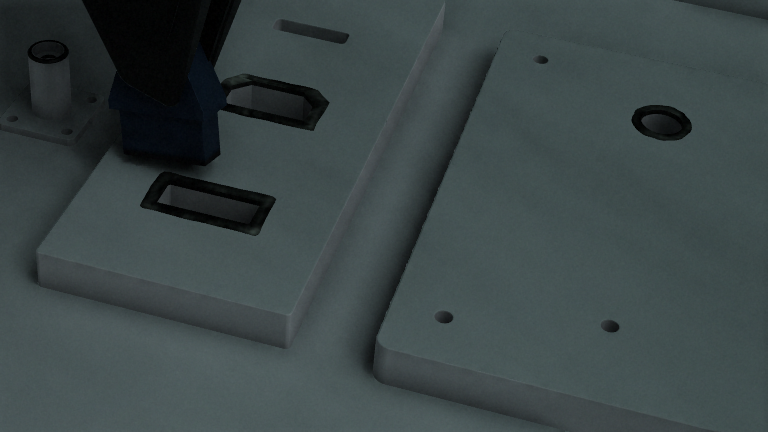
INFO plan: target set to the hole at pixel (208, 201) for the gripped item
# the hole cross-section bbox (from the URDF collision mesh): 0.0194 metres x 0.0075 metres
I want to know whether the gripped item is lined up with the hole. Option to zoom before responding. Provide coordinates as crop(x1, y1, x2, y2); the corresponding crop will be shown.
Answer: crop(0, 0, 330, 330)
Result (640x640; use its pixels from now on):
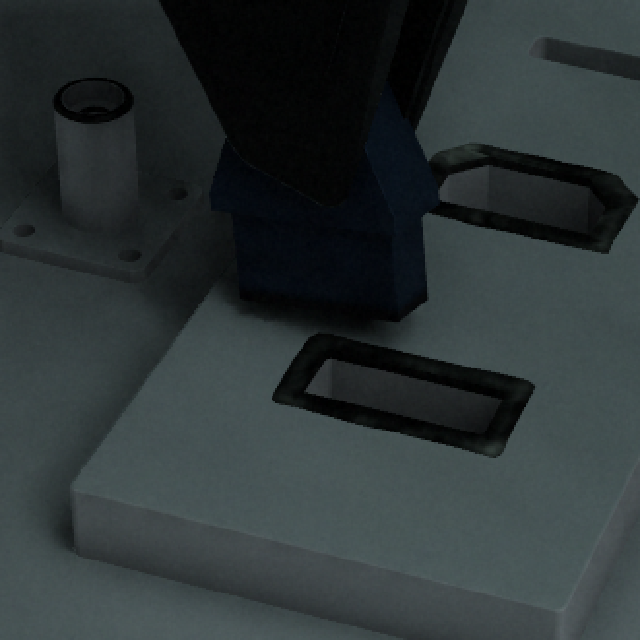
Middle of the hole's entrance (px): (403, 391)
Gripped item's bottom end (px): (333, 299)
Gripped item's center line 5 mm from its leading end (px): (329, 253)
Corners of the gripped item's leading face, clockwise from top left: (239, 299), (271, 276), (428, 299), (398, 322)
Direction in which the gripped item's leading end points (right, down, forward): [0.02, 0.91, 0.42]
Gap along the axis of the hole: 3.2 mm
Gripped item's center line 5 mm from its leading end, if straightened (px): (333, 259)
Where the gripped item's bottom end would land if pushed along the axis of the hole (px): (333, 324)

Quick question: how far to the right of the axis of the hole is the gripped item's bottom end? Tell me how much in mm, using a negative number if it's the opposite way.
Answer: -7.0

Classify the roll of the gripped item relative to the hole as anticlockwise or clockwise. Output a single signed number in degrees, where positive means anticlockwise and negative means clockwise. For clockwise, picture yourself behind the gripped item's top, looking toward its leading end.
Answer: -7

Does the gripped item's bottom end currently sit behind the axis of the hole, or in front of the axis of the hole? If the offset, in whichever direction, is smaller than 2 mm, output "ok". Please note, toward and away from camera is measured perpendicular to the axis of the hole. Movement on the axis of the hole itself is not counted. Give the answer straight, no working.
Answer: Behind

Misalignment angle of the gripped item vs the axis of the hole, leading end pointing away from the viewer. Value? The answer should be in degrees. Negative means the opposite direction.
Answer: -14

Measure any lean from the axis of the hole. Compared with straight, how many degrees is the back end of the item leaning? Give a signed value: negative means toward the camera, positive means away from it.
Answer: +14°

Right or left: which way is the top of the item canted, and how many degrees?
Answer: Left, 4 degrees

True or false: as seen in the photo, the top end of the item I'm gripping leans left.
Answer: True
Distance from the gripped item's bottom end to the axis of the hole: 13.0 mm
